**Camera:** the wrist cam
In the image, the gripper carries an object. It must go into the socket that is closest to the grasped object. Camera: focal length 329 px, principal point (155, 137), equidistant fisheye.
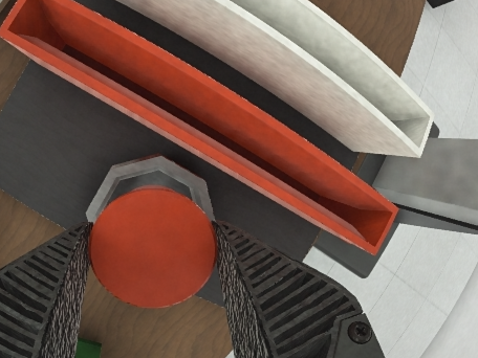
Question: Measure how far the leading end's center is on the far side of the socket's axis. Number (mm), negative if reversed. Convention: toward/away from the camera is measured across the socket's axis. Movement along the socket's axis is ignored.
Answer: -2.0

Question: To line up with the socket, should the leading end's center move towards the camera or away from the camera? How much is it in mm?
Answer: 2.0 mm away

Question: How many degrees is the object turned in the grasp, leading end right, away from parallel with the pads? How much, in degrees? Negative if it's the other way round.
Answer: 0

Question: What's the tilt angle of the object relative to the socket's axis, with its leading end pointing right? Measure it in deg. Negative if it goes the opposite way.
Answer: 3

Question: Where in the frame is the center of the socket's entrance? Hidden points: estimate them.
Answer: (151, 221)

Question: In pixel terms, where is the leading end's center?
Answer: (152, 223)

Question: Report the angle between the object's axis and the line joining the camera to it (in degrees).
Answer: 16

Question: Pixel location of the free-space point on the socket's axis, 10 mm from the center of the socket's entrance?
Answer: (153, 228)

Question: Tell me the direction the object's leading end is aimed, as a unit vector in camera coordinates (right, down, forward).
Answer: [-0.01, -0.02, 1.00]

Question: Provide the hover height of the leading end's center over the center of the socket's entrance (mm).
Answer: 10.3

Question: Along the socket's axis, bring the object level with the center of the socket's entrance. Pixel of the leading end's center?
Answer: (151, 217)

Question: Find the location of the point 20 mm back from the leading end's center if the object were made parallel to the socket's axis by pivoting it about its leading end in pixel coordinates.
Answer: (156, 239)

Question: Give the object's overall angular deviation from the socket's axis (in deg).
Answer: 3
